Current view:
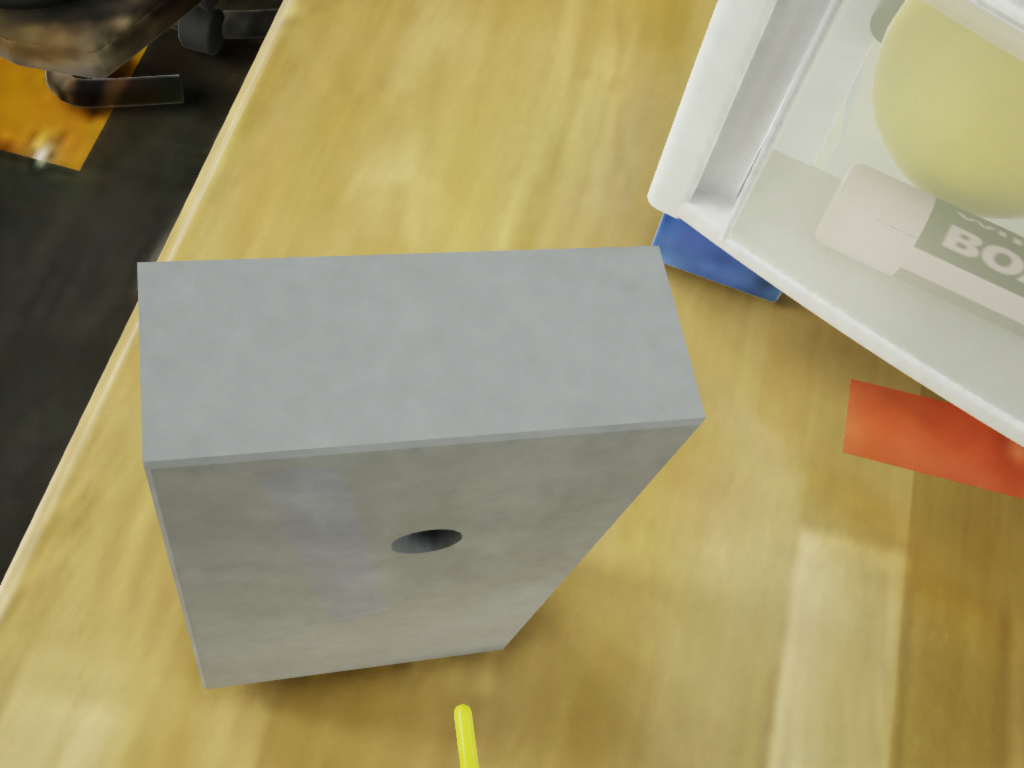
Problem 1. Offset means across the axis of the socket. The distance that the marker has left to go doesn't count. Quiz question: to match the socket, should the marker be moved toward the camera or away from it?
Toward it

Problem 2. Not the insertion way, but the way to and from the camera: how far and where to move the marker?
4 mm closer to the camera

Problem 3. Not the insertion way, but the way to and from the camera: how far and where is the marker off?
4 mm too far from the camera

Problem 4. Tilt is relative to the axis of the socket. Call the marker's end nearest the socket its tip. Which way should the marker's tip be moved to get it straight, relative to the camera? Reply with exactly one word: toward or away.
away

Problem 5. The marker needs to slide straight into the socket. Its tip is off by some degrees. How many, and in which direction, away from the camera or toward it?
7 degrees, toward the camera.

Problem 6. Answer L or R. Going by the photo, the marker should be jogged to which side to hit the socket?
L

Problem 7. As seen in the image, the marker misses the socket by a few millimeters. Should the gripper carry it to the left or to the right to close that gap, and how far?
To the left, 2 mm

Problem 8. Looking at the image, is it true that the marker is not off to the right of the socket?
No
